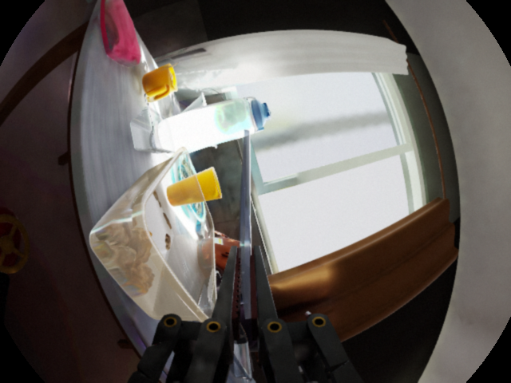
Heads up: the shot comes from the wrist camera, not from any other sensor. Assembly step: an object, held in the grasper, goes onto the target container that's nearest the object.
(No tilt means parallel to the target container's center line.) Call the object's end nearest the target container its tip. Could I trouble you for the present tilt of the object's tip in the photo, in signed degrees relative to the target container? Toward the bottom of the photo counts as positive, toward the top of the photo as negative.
-15.7°
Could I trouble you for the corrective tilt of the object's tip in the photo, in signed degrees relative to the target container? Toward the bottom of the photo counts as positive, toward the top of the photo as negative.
+15.7°
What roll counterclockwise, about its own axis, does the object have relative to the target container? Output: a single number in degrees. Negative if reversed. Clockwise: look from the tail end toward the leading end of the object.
13.9
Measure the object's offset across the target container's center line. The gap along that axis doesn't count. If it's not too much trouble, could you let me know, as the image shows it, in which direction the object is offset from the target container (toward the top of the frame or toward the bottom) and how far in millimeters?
Toward the bottom of the frame, 13.2 mm
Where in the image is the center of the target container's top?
(194, 220)
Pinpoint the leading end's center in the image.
(243, 216)
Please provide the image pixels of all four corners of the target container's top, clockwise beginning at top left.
(185, 143), (214, 223), (220, 335), (130, 209)
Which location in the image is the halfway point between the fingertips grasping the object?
(245, 260)
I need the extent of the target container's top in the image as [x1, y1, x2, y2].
[130, 143, 220, 335]
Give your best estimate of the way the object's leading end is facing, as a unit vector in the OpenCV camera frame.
[-1.00, 0.01, -0.04]
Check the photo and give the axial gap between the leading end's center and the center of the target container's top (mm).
68.3 mm
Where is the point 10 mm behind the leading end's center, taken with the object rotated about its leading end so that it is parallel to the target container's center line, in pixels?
(250, 214)
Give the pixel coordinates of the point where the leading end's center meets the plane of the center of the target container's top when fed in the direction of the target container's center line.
(197, 229)
